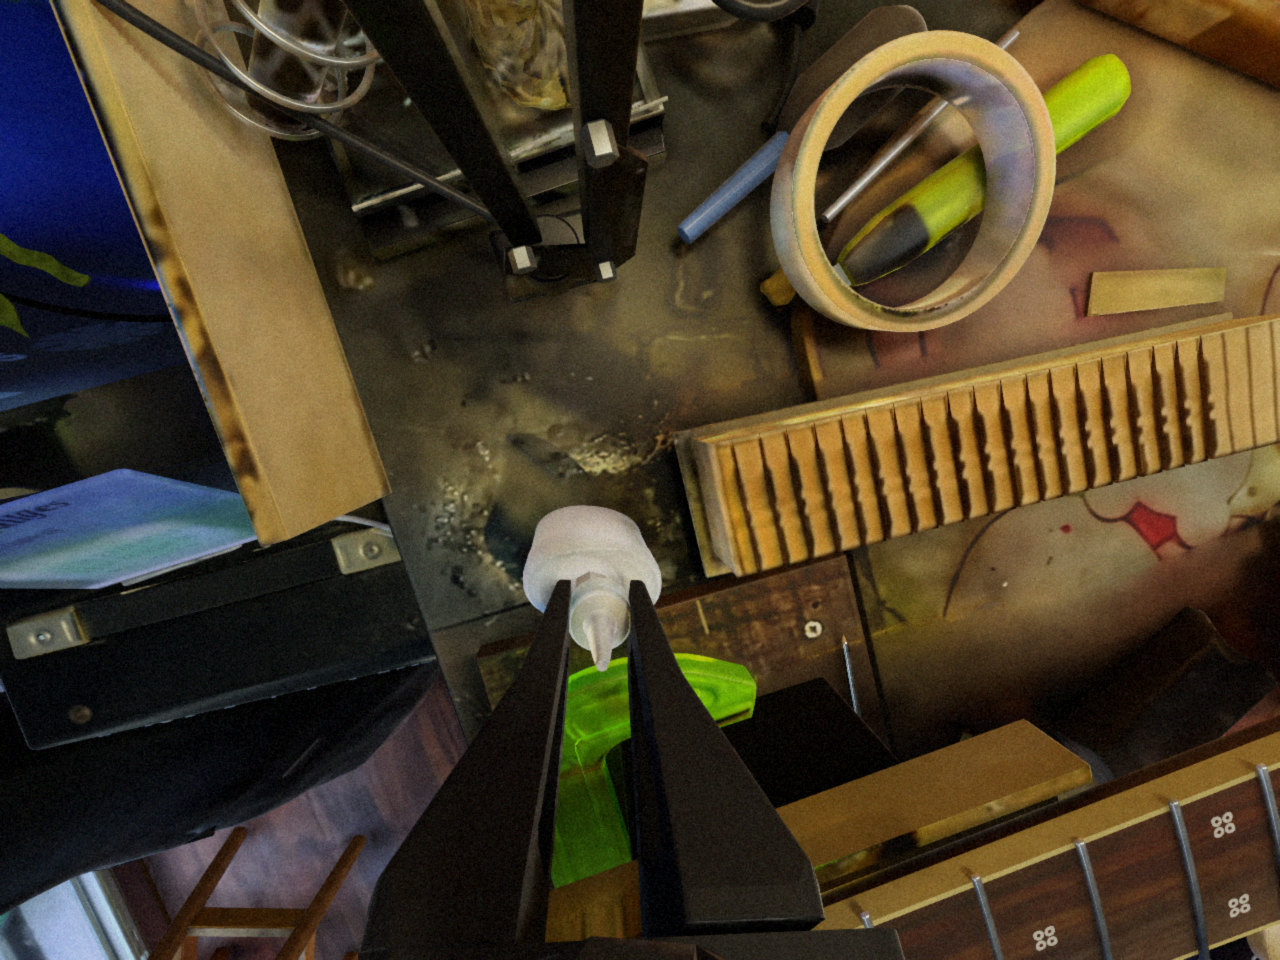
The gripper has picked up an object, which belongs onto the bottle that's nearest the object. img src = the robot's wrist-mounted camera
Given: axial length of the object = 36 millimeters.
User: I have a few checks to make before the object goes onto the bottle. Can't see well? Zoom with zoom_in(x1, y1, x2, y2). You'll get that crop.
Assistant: zoom_in(510, 510, 670, 670)
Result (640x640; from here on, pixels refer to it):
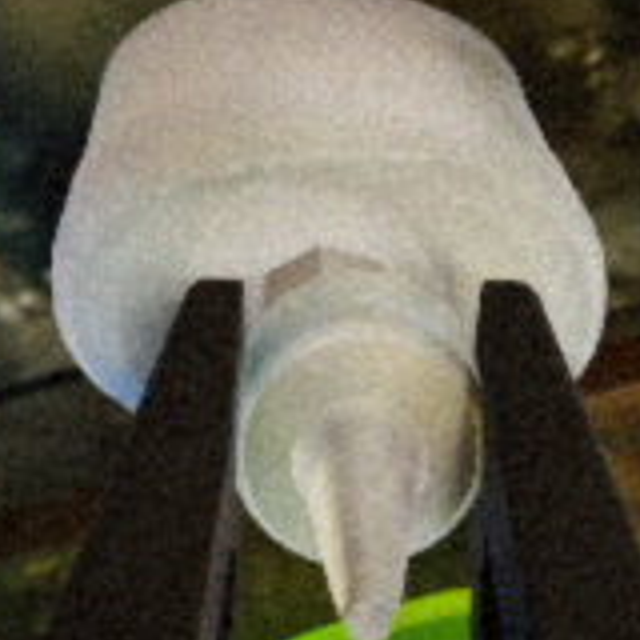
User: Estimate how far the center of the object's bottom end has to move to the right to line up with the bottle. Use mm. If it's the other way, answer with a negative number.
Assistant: -2
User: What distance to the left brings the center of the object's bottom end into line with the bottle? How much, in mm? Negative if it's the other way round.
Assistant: +2
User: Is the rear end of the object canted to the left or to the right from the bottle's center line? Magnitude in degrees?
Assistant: Left, 1°
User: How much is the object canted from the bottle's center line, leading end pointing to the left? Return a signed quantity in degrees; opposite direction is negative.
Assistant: -1
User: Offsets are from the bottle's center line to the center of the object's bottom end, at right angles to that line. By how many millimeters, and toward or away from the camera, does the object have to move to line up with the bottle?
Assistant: 3 mm away from the camera.
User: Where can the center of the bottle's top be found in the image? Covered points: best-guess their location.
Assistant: (329, 357)
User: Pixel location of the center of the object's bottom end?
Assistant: (357, 389)
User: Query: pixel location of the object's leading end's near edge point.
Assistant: (350, 270)
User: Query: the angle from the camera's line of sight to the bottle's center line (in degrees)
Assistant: 19°
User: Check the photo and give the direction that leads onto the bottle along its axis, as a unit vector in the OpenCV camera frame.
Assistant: [-0.10, -0.13, 0.99]
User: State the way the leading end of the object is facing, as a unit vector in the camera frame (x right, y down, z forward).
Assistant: [-0.09, -0.12, 0.99]
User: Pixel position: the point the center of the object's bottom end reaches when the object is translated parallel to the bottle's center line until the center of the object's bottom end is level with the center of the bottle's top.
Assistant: (351, 317)
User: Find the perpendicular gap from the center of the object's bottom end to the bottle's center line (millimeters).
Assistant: 3 mm
